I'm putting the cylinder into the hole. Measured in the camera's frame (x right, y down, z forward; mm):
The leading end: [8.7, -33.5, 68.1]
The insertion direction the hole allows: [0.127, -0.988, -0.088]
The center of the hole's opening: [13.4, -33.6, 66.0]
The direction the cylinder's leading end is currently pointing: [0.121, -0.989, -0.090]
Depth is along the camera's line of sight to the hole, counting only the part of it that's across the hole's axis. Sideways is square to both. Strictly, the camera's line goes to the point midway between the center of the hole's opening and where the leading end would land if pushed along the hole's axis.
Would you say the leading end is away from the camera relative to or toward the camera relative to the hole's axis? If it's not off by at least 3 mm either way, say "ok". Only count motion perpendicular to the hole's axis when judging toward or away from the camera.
ok
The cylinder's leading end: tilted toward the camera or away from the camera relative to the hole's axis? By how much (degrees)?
0°
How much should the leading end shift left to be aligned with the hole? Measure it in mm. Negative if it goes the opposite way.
-5
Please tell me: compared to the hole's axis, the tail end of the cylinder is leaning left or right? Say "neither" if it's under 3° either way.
neither
